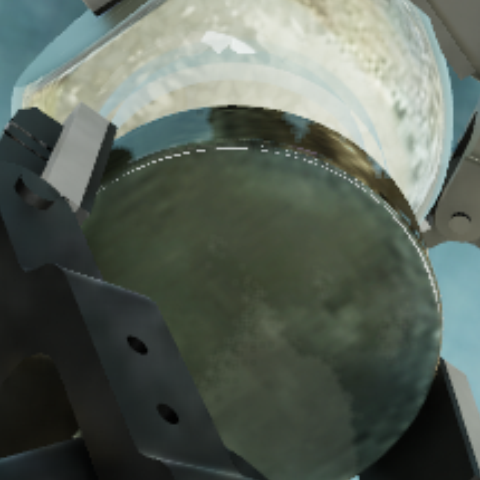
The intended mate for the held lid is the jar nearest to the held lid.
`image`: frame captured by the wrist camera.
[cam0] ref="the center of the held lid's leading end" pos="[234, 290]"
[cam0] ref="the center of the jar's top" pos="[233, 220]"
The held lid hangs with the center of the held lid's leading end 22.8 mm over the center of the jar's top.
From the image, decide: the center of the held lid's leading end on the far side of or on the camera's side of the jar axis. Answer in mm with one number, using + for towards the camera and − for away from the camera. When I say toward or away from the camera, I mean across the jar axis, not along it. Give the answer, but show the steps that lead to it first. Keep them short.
Leading end at [234, 290], jar at [233, 220]
Gap along the axis ≈ 22.8 mm
Pushed straight on, it lands at [235, 234]
Its miss has a component of 14.1 px away from the camera
Scale that way ≈ 4.95 px/mm
Offset = 14.1 / 4.95 = 2.8 mm
So: -2.8
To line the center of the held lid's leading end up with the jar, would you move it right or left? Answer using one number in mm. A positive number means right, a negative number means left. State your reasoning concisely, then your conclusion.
Leading end at [234, 290], jar at [233, 220]
Gap along the axis ≈ 22.8 mm
Pushed straight on, it lands at [235, 234]
Its miss has a component of 1.9 px right
Scale that way ≈ 5.41 px/mm
Offset = 1.9 / 5.41 = 0.4 mm
So: -0.4
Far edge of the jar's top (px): [230, 363]
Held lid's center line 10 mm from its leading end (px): [234, 318]
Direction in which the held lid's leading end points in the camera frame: [-0.06, -0.37, 0.93]
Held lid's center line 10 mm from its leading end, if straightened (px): [233, 318]
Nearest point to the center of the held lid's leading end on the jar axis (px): [232, 274]
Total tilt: 0°
